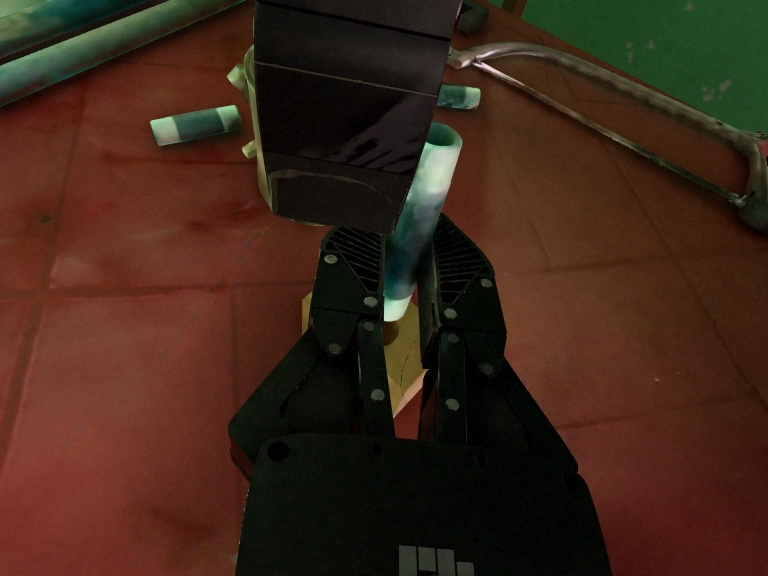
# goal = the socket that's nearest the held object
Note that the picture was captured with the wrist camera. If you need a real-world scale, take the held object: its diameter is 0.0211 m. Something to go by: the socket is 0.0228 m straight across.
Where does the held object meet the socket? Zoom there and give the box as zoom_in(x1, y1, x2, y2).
zoom_in(220, 130, 490, 400)
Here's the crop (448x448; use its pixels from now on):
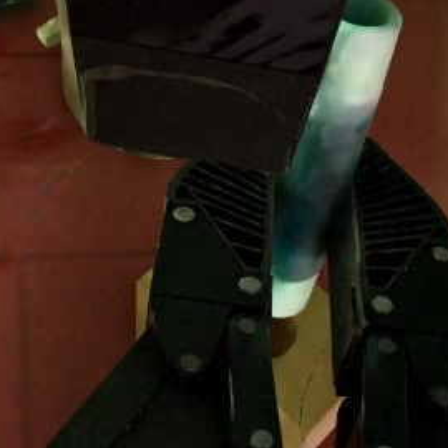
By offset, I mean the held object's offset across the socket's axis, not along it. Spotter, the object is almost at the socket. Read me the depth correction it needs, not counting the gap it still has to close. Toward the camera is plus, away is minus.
-6.4 mm
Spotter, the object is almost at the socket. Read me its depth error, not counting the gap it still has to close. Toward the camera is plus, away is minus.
+6.4 mm
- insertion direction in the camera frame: [-0.16, 0.55, 0.82]
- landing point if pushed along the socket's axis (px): (258, 344)
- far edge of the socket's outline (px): (272, 301)
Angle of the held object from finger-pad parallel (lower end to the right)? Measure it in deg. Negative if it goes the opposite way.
-0.2
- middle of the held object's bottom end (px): (274, 292)
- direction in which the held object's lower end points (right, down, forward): [-0.18, 0.68, 0.71]
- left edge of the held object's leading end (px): (242, 283)
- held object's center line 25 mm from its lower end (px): (292, 233)
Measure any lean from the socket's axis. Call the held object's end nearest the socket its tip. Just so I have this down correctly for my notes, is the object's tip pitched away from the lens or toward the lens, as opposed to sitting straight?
Toward
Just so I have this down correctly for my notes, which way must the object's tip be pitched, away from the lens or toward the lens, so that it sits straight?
Away
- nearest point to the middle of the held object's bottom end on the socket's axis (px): (279, 275)
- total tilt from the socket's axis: 9.8°
